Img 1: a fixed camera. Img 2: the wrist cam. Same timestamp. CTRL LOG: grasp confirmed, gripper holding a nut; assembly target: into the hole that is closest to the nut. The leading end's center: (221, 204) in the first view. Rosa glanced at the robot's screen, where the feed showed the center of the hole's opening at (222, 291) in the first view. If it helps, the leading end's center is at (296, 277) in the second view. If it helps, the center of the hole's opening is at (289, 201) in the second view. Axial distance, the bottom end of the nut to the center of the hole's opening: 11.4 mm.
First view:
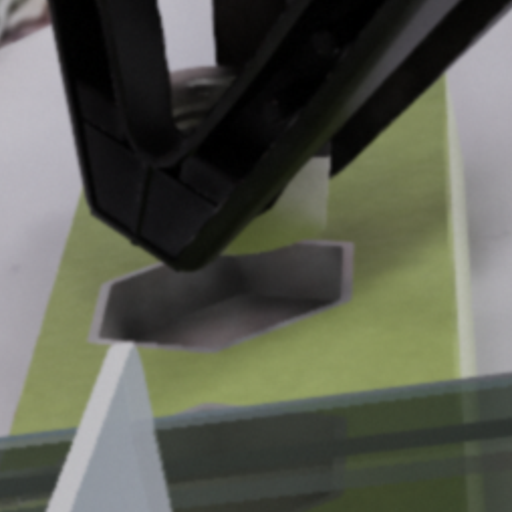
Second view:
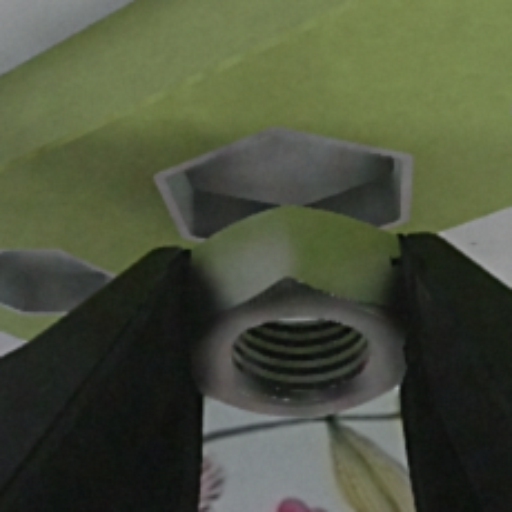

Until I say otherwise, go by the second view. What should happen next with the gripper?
Tilt the nut's back end 17° farther from the camera, pivoting on its leading end. Shift the nut 3 mm farther from the camera. Then push it straight in.
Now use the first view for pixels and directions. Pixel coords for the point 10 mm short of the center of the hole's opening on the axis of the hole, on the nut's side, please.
(204, 213)
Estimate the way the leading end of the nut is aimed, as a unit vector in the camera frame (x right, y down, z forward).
[0.02, 0.86, 0.51]
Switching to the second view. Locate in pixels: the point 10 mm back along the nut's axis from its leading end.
(299, 349)
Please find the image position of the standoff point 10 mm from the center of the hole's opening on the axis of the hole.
(293, 276)
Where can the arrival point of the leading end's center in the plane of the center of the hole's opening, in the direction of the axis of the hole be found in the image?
(291, 189)
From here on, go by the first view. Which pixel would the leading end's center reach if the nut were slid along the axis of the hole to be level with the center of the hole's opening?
(241, 295)
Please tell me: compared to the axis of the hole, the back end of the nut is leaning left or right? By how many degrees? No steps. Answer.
13° right
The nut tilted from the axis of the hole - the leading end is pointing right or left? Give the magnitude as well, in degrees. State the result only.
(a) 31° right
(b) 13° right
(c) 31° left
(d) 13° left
d
